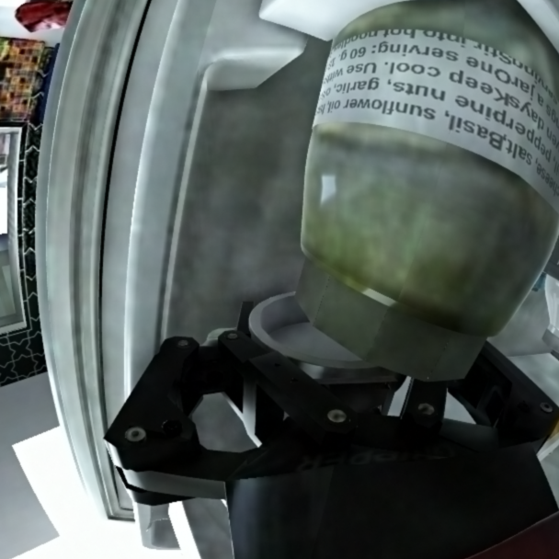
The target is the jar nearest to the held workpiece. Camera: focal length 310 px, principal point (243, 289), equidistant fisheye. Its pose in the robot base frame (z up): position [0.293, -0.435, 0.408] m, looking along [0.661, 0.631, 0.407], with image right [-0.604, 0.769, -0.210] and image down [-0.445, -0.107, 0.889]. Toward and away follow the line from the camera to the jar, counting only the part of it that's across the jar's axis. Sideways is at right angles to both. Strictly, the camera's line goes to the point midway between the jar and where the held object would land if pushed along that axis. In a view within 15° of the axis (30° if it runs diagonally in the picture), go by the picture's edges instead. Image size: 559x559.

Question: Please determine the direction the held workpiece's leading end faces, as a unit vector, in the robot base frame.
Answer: [0.19, -0.11, -0.98]

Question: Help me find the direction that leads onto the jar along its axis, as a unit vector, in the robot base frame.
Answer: [0.00, 0.00, -1.00]

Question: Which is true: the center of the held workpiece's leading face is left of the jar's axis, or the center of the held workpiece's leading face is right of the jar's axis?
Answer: left

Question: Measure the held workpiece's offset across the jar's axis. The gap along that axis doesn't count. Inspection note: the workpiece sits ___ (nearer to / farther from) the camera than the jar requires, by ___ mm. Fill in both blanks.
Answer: Farther from, 22 mm

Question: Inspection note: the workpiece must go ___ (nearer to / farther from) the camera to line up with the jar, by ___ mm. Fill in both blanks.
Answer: Nearer to, 22 mm

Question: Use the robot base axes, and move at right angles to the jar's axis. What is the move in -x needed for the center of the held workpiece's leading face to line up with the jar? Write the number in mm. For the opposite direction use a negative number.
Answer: 26

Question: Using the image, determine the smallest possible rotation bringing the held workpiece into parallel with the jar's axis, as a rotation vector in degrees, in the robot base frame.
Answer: [6, 11, 0]

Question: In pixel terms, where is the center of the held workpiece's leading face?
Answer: (334, 319)

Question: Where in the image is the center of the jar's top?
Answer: (387, 319)

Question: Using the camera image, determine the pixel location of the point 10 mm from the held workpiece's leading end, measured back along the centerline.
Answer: (331, 339)

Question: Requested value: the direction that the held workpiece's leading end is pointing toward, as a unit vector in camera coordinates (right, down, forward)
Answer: [0.01, -0.94, -0.34]

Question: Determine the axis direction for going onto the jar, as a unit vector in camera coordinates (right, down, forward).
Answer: [0.21, -0.89, -0.41]

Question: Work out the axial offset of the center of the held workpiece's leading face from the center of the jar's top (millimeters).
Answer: 18

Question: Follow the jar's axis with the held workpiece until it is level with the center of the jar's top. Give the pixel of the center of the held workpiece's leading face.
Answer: (347, 283)

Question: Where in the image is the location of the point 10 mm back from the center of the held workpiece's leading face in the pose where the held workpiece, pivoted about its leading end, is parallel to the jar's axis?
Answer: (326, 338)
